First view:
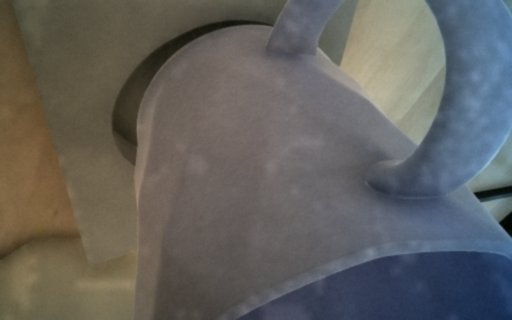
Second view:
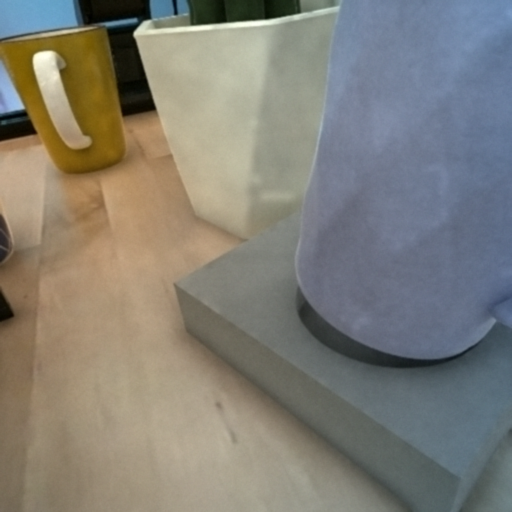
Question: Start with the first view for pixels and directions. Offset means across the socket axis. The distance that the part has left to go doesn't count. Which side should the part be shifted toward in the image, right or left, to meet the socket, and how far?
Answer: Left, 6.3 mm

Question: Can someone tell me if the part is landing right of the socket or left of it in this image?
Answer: It's landing right of it.

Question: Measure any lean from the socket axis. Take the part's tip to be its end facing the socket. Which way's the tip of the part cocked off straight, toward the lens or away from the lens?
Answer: Away

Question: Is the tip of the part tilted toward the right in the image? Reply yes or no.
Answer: yes
